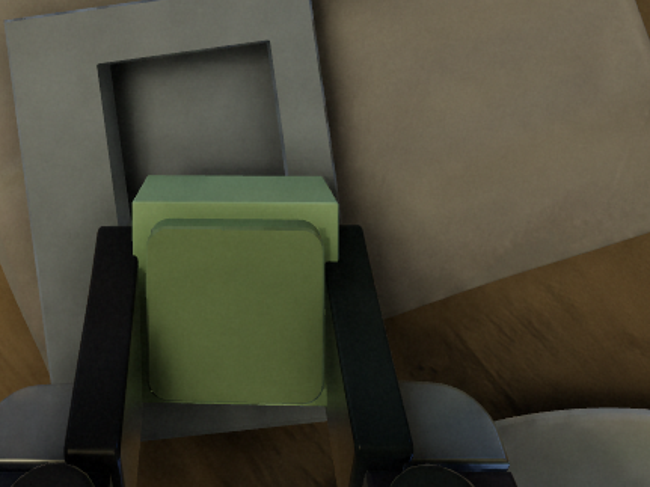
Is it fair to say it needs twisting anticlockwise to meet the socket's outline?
Yes
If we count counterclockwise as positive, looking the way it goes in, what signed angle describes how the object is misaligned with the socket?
-8°
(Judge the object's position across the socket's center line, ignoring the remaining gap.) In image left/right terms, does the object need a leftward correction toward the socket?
Yes
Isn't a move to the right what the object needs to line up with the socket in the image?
No
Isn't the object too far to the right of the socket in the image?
Yes
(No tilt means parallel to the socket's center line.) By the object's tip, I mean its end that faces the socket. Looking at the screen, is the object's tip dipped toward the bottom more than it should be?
No
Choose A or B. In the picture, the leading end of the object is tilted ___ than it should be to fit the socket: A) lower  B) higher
B
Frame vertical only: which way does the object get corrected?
Toward the top
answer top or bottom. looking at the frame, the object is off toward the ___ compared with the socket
bottom
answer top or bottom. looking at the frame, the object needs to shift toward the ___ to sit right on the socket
top
